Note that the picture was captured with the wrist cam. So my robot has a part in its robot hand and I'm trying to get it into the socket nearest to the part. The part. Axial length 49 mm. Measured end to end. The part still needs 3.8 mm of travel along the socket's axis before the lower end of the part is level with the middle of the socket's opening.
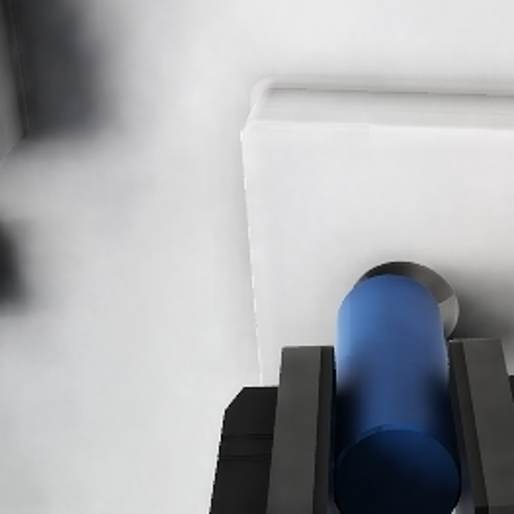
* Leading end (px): x=389, y=322
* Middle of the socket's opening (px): x=403, y=308
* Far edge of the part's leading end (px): x=379, y=369
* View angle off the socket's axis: 33 degrees
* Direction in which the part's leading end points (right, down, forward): [-0.07, -0.30, 0.95]
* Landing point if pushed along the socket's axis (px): x=392, y=308

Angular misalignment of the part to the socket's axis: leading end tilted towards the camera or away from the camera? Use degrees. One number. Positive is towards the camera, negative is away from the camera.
-11

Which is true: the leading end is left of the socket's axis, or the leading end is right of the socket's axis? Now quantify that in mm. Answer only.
Left, 1.8 mm

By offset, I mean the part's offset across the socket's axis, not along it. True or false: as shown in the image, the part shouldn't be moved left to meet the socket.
True

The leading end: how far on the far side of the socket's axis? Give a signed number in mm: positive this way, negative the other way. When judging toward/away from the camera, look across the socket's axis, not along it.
+0.4
